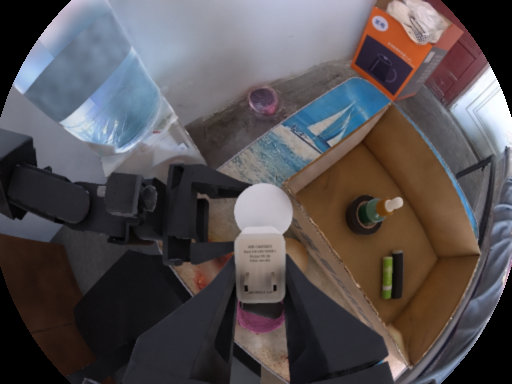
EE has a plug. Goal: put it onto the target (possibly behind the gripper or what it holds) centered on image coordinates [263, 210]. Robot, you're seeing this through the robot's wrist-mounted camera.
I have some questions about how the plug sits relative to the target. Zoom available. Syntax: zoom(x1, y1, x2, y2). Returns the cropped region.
zoom(170, 150, 380, 360)
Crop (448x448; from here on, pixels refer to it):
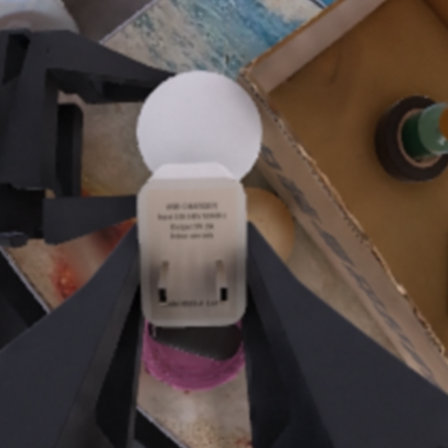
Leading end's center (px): [192, 216]
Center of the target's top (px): [199, 129]
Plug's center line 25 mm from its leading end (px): [192, 234]
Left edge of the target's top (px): [136, 129]
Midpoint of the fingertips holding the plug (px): [193, 237]
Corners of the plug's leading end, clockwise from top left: [154, 163], [227, 162], [229, 266], [158, 267]
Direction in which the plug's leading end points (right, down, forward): [0.02, 0.11, 0.99]

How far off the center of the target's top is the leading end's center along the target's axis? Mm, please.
Hard to tell when looking along the axis: about 3 to 20 mm. A side view would help.
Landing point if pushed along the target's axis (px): [192, 215]

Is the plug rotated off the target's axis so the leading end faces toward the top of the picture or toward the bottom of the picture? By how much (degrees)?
Up, 9°

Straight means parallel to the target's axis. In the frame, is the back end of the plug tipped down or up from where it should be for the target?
down

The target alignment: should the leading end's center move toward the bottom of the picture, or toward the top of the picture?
Up

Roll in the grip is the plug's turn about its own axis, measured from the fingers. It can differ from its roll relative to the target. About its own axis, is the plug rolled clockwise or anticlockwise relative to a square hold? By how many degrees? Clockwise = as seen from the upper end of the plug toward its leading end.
Anticlockwise, 1°
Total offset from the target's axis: 34.1 mm
